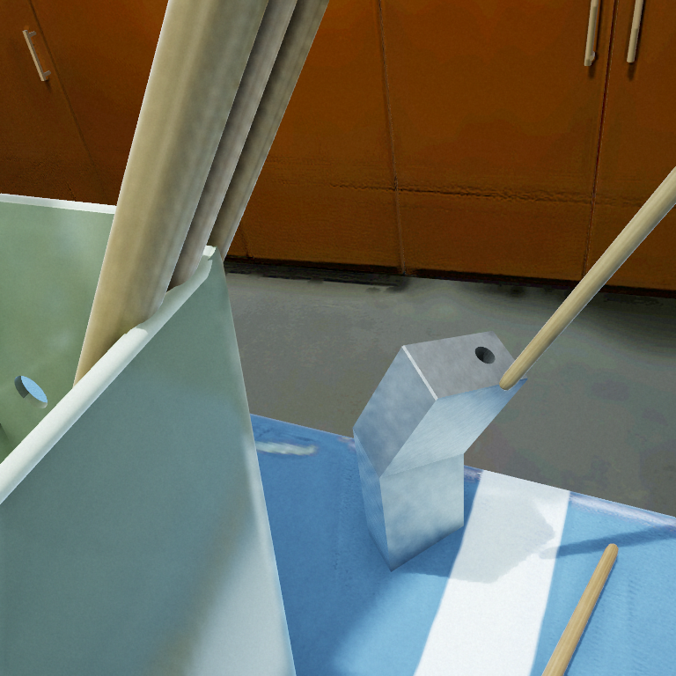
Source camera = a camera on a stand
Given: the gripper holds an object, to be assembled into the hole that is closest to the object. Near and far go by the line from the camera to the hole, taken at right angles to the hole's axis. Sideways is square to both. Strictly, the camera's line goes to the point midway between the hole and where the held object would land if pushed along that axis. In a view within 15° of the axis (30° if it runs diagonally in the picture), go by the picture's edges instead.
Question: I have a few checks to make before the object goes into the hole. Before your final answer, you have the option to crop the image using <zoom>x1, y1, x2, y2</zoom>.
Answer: <zoom>450, 290, 640, 480</zoom>
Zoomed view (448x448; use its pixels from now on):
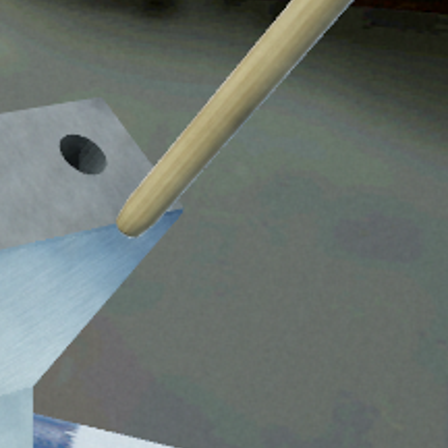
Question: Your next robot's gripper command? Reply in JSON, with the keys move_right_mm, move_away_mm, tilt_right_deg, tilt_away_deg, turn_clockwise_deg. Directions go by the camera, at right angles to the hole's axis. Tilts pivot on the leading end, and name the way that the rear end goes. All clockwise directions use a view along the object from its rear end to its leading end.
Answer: {"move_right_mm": -8.6, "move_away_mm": 7.1, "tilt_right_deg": -1, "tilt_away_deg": -17, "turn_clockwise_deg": 0}
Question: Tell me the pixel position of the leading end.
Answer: (124, 231)
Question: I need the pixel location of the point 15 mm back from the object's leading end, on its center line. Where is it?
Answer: (212, 128)
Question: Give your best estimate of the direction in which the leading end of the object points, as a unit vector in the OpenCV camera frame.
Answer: [-0.49, 0.74, 0.46]
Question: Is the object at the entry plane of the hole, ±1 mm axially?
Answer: Yes
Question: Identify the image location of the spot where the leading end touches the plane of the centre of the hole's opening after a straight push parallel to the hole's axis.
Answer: (122, 234)
